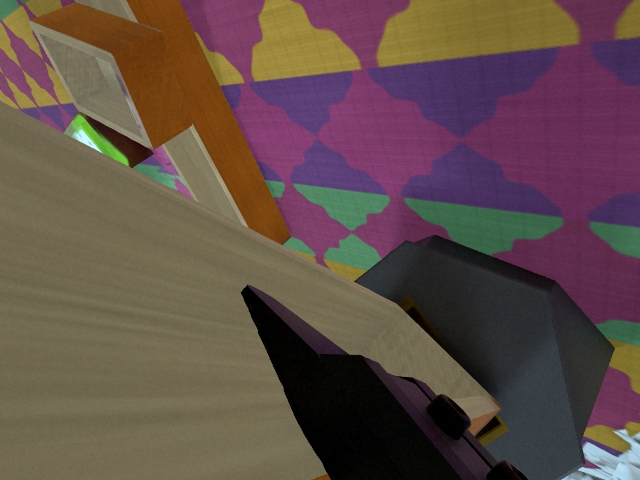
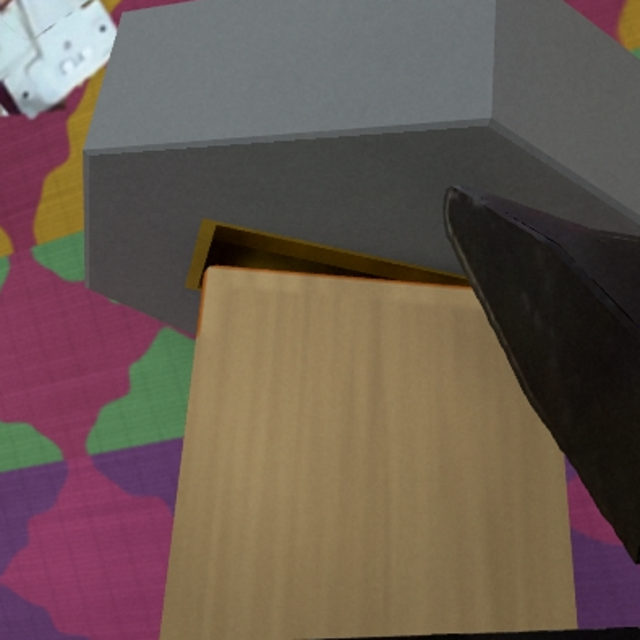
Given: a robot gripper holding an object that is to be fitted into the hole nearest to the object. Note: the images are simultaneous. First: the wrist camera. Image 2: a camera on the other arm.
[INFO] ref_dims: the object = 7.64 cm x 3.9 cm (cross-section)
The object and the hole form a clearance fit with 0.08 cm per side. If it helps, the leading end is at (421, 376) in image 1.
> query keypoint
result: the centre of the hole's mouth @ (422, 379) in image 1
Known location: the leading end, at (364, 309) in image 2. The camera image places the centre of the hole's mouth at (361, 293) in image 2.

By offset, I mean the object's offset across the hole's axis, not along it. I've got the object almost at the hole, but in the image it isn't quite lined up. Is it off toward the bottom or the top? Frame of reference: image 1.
top

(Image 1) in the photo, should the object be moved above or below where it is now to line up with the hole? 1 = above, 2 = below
2

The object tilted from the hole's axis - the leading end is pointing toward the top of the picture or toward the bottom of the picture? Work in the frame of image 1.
Down

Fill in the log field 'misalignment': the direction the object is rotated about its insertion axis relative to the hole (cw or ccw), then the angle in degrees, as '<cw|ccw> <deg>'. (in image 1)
ccw 10

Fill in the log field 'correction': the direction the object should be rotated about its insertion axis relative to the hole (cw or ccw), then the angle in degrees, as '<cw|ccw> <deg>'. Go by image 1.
cw 10

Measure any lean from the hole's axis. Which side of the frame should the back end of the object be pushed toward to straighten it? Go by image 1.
Right

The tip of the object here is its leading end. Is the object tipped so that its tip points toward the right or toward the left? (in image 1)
Its tip points toward the right.
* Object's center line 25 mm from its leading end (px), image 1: (407, 375)
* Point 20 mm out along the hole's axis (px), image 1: (414, 381)
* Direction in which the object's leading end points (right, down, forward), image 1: [0.47, 0.29, 0.84]
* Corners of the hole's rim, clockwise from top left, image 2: (216, 224), (558, 299), (487, 353), (197, 288)
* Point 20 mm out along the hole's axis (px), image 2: (352, 370)
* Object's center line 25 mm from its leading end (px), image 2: (361, 410)
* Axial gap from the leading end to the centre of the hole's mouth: 3.6 mm
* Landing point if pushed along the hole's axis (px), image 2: (366, 295)
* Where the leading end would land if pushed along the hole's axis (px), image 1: (422, 376)
